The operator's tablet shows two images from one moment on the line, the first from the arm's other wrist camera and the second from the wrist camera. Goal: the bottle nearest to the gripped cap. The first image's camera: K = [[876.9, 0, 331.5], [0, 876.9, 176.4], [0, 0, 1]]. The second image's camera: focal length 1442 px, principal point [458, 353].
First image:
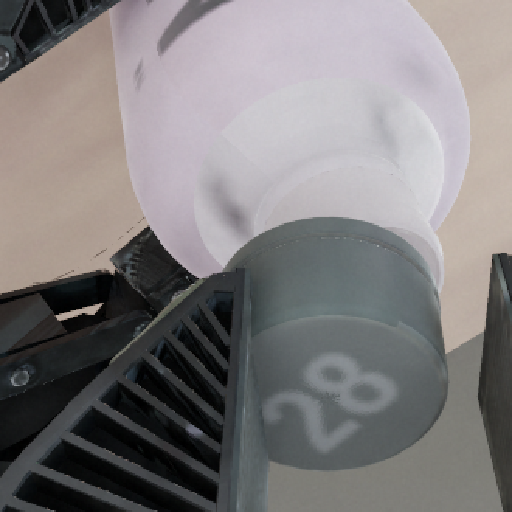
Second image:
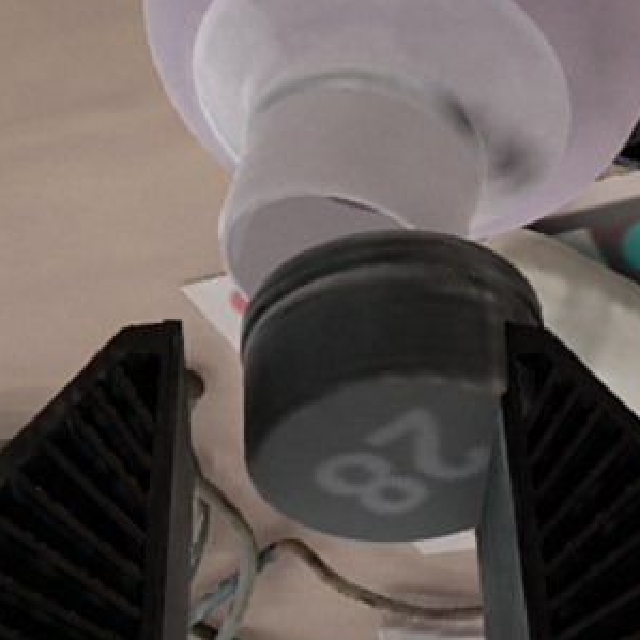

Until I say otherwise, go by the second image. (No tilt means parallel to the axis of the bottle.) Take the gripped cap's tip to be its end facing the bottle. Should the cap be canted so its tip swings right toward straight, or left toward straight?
Right
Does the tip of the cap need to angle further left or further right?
Further right
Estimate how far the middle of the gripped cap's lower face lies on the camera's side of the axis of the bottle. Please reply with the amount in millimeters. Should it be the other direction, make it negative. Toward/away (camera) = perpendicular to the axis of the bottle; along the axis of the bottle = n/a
-2.0
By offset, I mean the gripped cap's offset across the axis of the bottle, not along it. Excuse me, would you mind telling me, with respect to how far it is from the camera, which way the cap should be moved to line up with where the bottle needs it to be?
Nearer the camera
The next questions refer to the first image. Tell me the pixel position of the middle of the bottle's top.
[366, 291]
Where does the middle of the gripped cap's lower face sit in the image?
[326, 303]
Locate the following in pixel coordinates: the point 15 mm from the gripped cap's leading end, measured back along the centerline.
[329, 386]
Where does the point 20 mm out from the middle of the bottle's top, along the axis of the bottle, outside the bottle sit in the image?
[411, 392]
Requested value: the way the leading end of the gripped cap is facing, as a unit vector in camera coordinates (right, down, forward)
[-0.03, -0.57, 0.82]
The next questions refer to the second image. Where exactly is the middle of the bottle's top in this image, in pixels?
[335, 270]
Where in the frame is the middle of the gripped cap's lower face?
[392, 328]
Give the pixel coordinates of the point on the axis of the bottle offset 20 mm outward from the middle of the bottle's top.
[292, 427]
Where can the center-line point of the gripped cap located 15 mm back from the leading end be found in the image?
[399, 450]
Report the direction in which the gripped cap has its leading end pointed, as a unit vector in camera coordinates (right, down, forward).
[-0.08, -0.79, 0.61]
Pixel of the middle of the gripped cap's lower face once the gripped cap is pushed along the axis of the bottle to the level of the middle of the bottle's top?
[399, 300]
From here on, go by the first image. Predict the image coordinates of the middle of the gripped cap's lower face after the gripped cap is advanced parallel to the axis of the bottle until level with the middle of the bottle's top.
[319, 285]
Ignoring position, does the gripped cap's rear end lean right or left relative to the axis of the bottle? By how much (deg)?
Left, 12.4°
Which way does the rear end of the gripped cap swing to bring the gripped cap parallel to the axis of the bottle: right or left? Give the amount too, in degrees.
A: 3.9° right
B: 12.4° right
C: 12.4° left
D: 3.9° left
B
